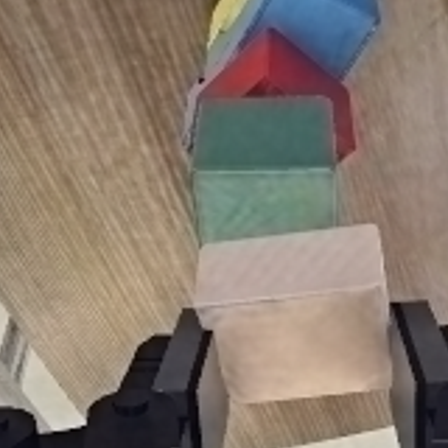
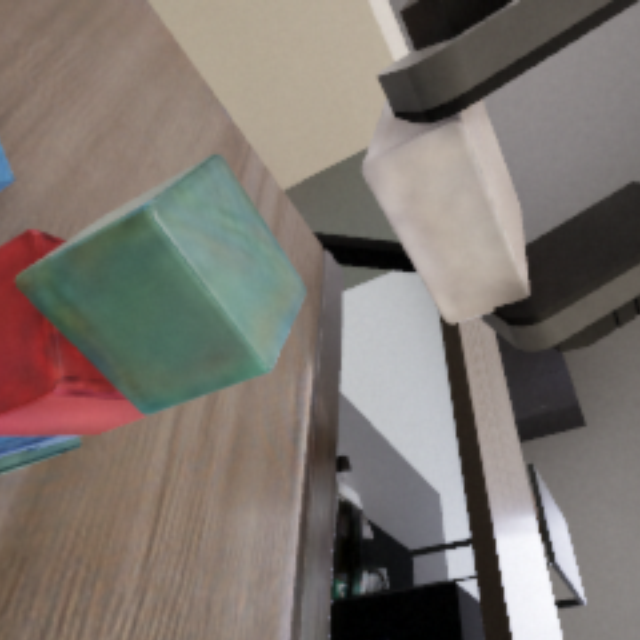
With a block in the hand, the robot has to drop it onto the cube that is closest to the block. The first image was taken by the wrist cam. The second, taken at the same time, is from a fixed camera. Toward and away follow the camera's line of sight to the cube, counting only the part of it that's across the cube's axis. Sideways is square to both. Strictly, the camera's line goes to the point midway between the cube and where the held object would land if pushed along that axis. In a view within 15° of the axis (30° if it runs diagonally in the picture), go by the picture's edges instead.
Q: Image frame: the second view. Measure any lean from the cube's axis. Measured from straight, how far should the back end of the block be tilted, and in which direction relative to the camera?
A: 6°, away from the camera
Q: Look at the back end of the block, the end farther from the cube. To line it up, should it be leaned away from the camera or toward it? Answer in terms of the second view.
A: Away
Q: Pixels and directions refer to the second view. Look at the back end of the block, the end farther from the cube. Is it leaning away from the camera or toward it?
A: Toward it
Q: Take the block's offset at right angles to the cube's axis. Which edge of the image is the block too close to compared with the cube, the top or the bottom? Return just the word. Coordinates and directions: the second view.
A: bottom
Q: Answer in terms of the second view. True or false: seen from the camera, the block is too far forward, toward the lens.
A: False
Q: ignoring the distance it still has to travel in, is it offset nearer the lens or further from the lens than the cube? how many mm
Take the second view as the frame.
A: further from the lens, 9.6 mm
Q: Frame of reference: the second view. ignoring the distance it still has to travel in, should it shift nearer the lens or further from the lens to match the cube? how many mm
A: nearer the lens, 9.6 mm
